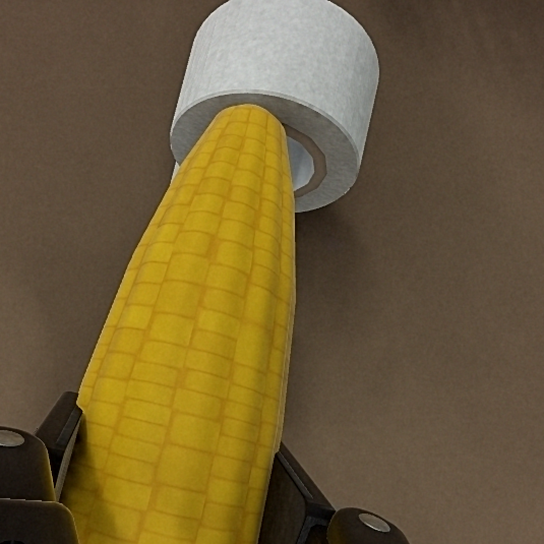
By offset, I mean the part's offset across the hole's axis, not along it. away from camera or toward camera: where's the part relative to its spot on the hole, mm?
toward camera, 22.8 mm
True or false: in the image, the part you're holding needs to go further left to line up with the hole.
False
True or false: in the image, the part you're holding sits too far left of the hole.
True
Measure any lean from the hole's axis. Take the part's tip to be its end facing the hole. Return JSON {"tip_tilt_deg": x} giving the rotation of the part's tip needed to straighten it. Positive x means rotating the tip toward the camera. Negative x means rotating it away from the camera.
{"tip_tilt_deg": 2}
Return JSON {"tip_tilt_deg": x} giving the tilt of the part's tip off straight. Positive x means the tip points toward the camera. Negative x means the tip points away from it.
{"tip_tilt_deg": -2}
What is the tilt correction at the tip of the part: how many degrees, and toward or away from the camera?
2° toward the camera
